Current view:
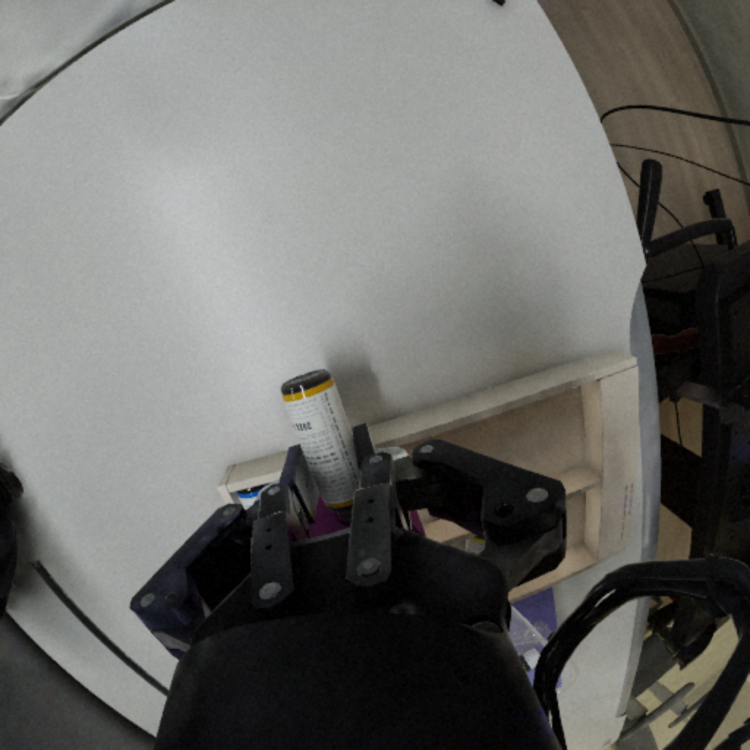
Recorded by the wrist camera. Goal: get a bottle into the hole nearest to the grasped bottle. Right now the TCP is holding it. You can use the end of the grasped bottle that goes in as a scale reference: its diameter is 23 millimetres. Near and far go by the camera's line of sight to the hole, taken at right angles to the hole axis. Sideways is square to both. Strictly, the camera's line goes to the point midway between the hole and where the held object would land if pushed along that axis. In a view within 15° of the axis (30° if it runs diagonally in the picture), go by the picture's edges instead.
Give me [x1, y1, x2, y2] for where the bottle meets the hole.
[200, 330, 470, 600]
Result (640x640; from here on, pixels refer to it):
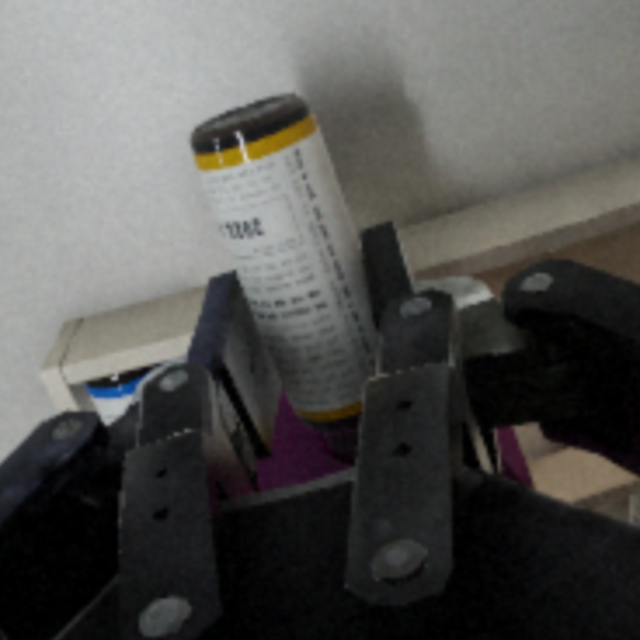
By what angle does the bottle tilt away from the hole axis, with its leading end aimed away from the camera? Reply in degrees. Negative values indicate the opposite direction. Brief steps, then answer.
If it were straight, the bottle would be seen about 40° from end-on
It's seen about 61° from end-on
Its tail end leans 61 - 40 = 21° away from the camera, so its leading end points towards the camera
=> -21
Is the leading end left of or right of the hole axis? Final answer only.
left
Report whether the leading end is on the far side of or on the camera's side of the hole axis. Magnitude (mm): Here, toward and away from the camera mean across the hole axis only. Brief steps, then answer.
Leading end at (365, 432), hole at (373, 419)
Gap along the axis ≈ 5.3 mm
Pushed straight in, it lands at (372, 446)
Its miss has a component of 24.6 px towards the camera
Scale that way ≈ 3.58 px/mm
Offset = 24.6 / 3.58 = 6.9 mm
=> 6.9 mm to the camera's side
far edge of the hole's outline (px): (356, 381)
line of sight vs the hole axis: 41°
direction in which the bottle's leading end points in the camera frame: [0.30, 0.94, 0.19]
